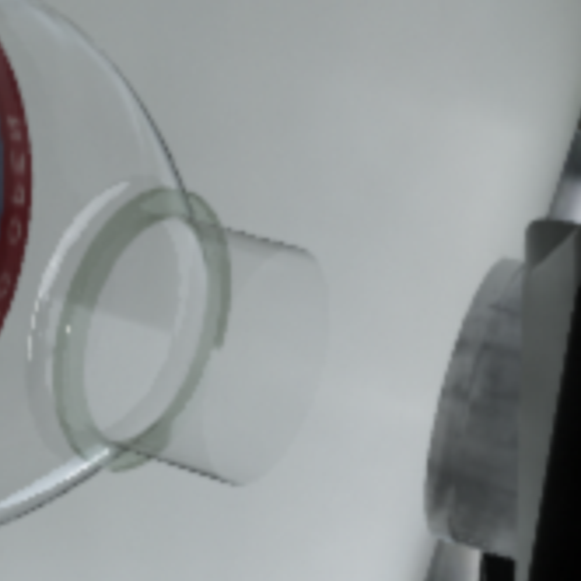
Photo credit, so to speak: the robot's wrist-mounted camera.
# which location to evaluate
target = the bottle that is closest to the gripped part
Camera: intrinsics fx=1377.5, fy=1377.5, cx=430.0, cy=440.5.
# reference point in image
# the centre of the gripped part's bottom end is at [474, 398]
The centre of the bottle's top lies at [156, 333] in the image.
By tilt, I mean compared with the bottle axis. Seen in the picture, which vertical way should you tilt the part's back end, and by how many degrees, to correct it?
Down, 2°
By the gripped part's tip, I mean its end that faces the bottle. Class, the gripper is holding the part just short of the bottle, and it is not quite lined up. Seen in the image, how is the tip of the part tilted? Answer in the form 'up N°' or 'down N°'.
down 2°
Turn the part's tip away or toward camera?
away
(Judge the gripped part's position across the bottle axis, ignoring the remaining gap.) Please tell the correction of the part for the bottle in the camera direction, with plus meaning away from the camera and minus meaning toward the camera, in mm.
-5.8 mm
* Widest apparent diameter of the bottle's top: 290 px
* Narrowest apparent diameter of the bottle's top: 153 px
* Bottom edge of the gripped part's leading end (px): [438, 538]
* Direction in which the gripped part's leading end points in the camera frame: [-0.94, -0.25, 0.24]
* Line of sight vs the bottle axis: 59 degrees
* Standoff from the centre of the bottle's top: 32.9 mm
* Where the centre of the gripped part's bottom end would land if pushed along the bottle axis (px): [191, 316]
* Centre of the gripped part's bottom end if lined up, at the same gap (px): [448, 421]
